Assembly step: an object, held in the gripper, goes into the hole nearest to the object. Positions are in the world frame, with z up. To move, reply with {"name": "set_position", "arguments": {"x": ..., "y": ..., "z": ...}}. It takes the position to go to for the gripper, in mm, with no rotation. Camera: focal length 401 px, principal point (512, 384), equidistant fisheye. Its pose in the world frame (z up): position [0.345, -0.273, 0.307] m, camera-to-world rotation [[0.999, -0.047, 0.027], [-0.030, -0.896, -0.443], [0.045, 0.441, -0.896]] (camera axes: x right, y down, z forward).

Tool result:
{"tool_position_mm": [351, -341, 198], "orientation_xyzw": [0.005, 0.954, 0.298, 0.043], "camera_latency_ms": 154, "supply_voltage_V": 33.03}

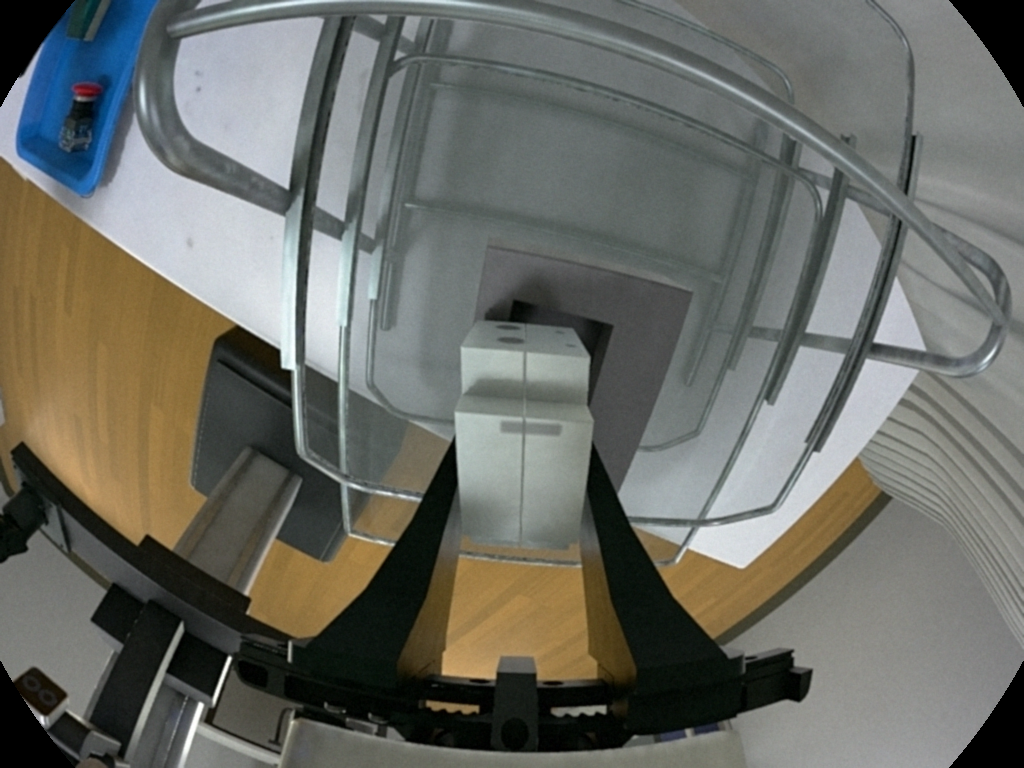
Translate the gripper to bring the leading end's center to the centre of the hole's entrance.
{"name": "set_position", "arguments": {"x": 359, "y": -341, "z": 191}}
